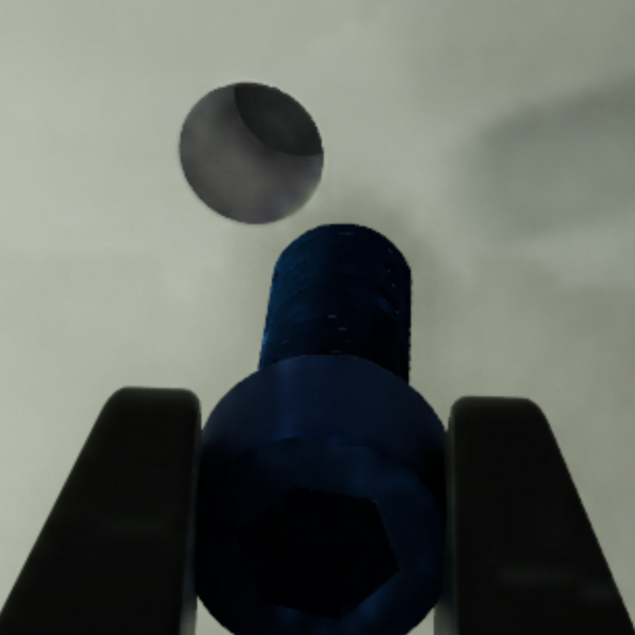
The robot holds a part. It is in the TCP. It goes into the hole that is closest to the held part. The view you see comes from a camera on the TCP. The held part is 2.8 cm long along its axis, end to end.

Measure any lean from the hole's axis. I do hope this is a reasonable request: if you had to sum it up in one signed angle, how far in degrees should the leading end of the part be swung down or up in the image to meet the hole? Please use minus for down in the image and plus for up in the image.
-5.3°

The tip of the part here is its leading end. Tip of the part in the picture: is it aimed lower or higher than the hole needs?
higher

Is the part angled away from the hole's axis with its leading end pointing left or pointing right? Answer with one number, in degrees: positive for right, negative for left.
-8.6

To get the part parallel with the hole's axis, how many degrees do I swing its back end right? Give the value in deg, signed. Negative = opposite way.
-8.6

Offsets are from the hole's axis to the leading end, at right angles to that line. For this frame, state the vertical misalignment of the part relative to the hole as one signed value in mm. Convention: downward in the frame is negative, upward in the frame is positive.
-4 mm

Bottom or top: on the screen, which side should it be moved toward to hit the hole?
top
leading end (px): (342, 282)
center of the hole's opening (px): (251, 154)
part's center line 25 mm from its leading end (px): (320, 514)
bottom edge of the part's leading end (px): (343, 345)
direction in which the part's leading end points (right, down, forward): [0.01, -0.41, 0.91]
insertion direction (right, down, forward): [0.16, -0.32, 0.93]

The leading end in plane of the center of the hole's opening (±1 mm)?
no
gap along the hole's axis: 10 mm
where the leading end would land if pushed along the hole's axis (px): (371, 228)
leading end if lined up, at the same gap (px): (212, 203)
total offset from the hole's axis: 9 mm
